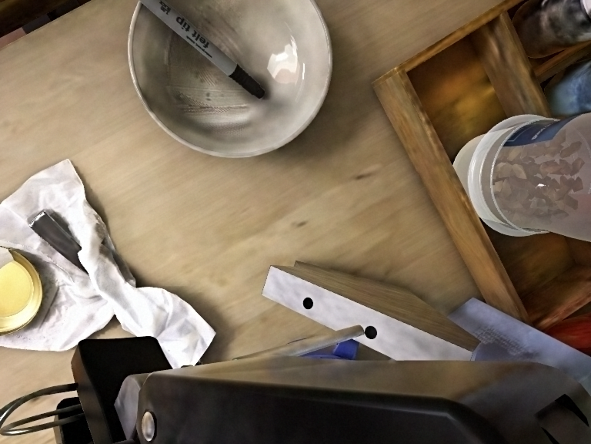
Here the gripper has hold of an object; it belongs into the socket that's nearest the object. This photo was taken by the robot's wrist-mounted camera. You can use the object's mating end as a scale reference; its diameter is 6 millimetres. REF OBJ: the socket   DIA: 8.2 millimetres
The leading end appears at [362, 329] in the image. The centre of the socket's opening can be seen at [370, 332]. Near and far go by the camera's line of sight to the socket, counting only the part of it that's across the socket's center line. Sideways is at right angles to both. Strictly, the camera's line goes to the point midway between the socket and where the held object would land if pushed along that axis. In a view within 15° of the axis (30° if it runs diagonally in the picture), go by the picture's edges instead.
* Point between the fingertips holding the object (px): [105, 377]
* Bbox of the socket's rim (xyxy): [364, 325, 377, 339]
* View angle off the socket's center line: 21°
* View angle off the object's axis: 28°
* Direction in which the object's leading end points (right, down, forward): [0.59, 0.09, 0.80]
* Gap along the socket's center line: 29.3 mm
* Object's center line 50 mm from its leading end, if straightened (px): [323, 341]
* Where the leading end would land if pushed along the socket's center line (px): [379, 324]
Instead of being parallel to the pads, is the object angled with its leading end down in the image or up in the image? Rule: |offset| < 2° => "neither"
neither
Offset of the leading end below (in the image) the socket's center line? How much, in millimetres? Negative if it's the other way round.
-3.1
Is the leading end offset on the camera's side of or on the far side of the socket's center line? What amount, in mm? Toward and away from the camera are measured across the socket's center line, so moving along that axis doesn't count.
Camera's side, 7.3 mm
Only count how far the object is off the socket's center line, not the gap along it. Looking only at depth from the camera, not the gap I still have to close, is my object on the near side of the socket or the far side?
It's on the near side.
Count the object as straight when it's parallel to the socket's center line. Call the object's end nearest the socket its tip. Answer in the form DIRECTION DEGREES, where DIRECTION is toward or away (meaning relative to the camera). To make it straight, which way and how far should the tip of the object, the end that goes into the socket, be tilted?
away 6
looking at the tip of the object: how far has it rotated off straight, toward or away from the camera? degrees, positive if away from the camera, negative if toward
-6°
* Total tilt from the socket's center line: 6°
